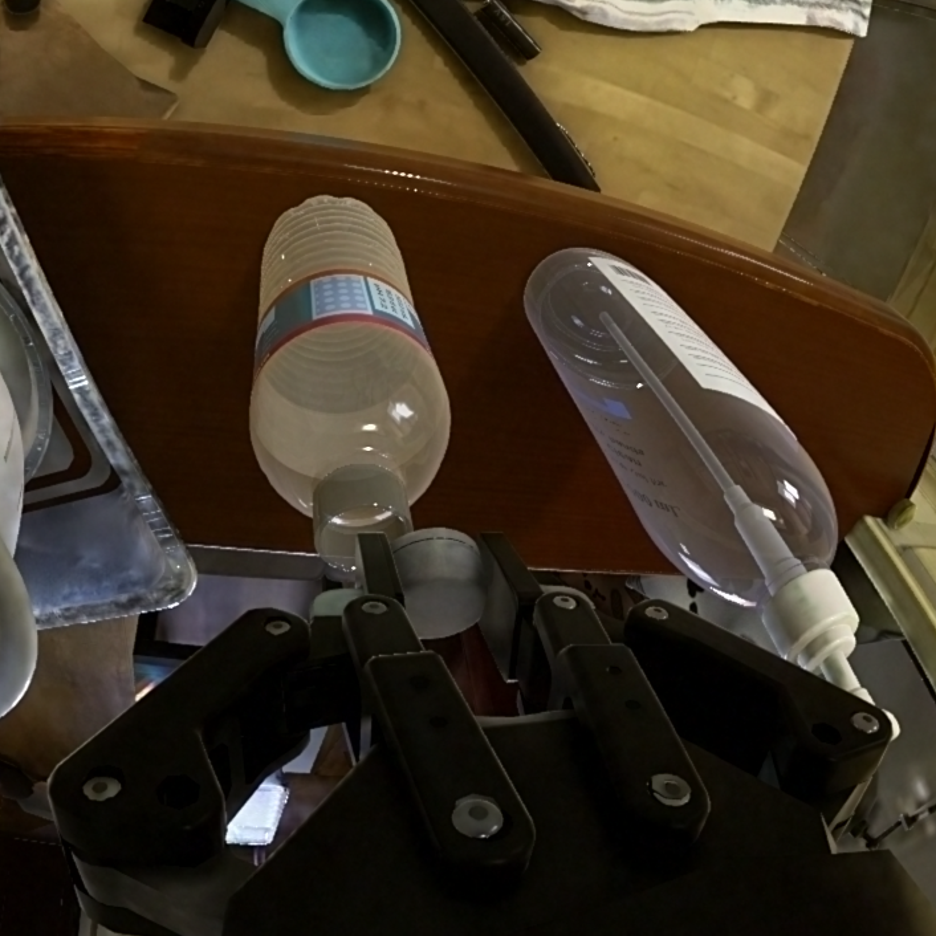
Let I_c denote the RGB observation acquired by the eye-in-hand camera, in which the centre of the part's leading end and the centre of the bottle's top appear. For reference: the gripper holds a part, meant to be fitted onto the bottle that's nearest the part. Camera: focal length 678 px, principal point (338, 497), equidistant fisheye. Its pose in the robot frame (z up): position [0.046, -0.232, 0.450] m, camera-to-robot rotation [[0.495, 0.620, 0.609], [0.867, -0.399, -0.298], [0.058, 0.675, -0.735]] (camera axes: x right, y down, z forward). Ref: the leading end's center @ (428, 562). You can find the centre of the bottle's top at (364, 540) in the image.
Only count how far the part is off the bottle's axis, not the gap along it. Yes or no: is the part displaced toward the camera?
No
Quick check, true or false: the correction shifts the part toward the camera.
True
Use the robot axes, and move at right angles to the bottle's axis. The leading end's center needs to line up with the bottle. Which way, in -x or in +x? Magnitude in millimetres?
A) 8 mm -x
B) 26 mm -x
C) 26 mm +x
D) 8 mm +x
A
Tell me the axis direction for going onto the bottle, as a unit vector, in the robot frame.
[0.00, 0.00, -1.00]
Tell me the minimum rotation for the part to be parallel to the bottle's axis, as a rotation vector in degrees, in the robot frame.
[0, 0, 0]
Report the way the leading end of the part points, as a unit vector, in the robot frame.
[-0.01, 0.01, -1.00]
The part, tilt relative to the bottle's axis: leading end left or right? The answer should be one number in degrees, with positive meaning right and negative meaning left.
0
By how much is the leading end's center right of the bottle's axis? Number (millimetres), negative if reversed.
+15
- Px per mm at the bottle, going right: 3.8
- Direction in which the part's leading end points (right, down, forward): [-0.06, -0.68, 0.73]
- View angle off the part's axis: 50°
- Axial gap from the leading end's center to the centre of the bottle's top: 8 mm
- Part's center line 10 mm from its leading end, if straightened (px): (434, 593)
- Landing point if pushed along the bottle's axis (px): (423, 538)
